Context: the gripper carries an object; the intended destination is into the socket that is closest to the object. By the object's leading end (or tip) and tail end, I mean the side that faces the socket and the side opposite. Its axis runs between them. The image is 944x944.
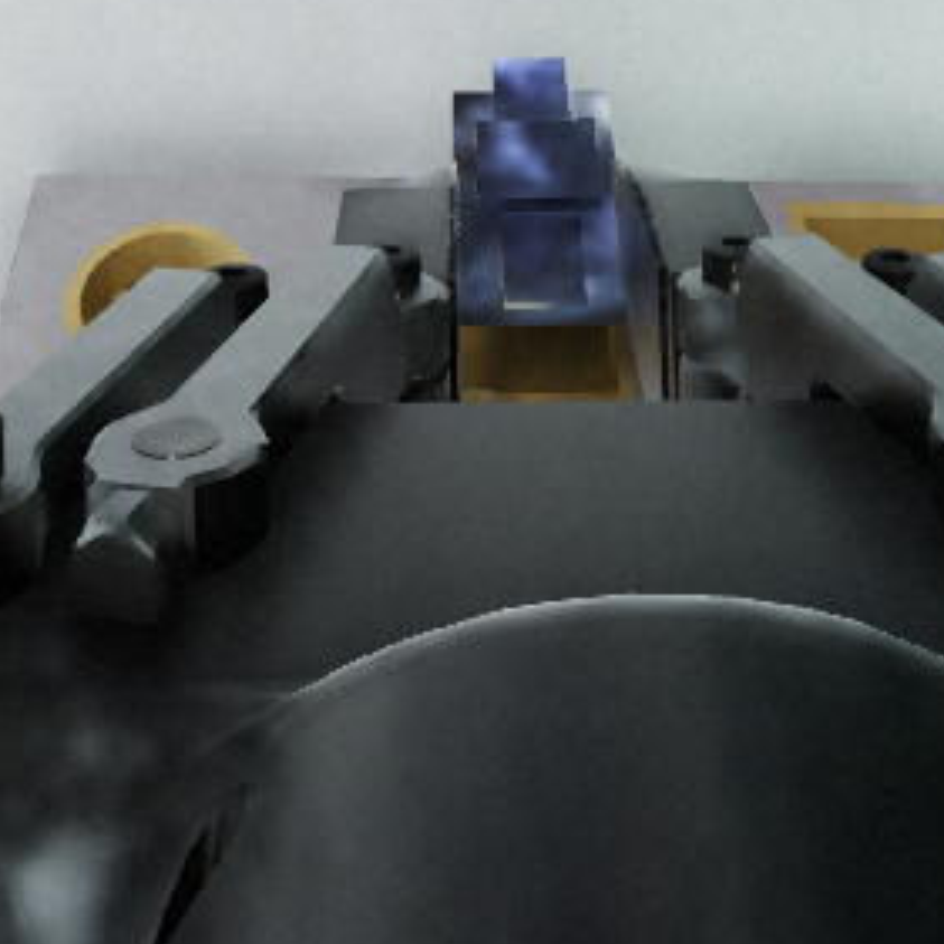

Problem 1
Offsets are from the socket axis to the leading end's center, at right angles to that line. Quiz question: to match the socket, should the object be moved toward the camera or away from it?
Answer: Away from it
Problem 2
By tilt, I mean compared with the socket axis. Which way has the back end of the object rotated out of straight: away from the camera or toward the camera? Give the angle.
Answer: Toward the camera, 6°
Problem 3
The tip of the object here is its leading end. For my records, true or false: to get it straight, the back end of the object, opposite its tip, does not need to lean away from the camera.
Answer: False
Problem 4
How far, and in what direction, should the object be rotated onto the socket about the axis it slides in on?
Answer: 2 degrees clockwise
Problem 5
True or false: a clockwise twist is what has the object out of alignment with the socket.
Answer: False
